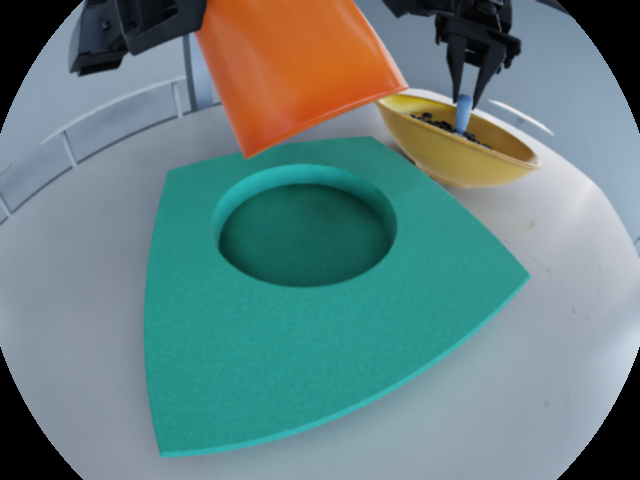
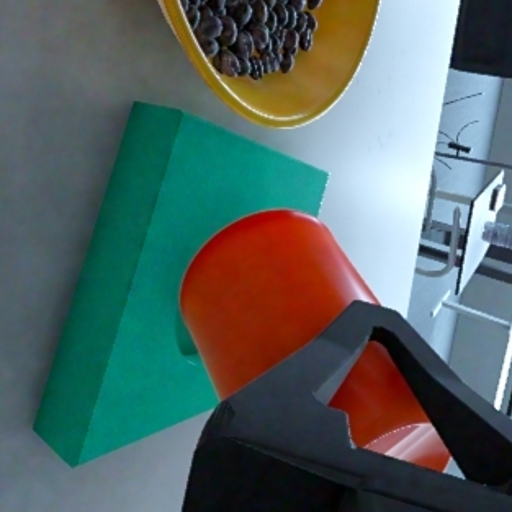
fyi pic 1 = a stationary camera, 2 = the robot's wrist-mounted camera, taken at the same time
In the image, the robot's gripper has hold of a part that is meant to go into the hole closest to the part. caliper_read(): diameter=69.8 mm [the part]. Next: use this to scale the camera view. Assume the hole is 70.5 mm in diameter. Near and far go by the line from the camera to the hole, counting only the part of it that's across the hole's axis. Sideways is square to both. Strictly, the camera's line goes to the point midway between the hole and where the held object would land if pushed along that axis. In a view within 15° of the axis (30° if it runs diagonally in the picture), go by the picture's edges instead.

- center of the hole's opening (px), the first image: x=304, y=207
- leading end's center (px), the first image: x=325, y=120
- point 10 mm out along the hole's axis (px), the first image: x=304, y=184
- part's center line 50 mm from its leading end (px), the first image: x=272, y=20
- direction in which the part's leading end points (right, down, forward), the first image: [0.42, 0.80, 0.43]
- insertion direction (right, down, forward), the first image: [-0.05, 0.70, 0.71]
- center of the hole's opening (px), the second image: x=231, y=292
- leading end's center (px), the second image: x=264, y=282
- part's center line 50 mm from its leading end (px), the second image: x=317, y=375
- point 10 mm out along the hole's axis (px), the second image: x=247, y=300
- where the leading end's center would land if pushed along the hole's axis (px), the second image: x=216, y=262
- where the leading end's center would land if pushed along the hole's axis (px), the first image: x=321, y=177
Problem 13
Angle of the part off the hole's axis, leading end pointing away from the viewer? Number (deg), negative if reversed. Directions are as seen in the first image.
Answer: -18
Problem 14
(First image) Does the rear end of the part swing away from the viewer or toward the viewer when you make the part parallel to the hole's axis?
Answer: toward
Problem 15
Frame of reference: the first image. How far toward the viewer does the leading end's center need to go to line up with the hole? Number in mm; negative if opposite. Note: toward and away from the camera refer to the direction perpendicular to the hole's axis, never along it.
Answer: 22.5
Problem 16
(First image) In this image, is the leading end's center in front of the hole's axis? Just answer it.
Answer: no
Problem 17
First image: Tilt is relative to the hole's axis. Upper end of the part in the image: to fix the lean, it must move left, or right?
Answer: right
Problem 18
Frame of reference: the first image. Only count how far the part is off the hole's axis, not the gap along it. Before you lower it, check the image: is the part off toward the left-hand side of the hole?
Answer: No
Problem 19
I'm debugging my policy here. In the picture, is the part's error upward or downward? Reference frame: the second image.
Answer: Upward
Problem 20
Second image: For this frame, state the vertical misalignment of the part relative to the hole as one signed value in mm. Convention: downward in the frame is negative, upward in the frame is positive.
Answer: +9.8 mm
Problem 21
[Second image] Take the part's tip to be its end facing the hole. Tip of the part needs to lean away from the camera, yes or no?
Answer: No
